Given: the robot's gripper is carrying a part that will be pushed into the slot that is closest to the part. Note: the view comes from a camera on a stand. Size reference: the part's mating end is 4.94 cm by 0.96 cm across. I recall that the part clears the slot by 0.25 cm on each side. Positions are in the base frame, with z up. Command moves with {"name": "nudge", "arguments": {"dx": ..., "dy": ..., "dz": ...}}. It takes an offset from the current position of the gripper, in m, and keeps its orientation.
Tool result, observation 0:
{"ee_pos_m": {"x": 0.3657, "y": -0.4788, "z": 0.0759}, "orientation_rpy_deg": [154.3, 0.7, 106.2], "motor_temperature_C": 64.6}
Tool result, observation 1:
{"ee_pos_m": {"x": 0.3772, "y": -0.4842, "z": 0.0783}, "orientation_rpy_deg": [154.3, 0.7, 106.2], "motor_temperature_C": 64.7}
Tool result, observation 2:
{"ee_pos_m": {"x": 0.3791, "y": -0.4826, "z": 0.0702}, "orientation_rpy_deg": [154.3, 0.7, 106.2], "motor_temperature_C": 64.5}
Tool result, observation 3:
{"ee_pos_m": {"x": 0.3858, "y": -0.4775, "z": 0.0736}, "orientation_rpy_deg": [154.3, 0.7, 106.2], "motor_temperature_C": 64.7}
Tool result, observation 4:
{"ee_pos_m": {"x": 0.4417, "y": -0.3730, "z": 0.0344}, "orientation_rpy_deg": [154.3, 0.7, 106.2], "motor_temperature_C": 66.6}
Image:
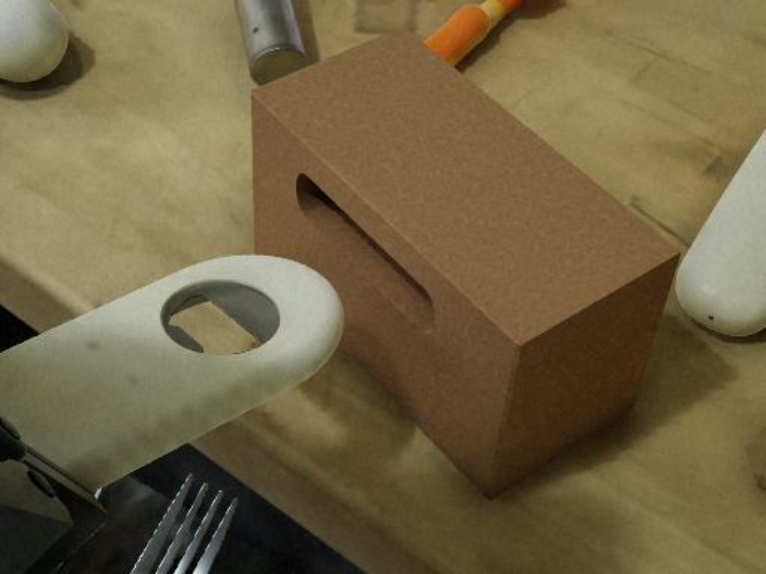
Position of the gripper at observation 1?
{"x": 0.3772, "y": -0.4842, "z": 0.0783}

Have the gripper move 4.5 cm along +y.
{"name": "nudge", "arguments": {"dx": 0.0000, "dy": 0.0450, "dz": 0.0000}}
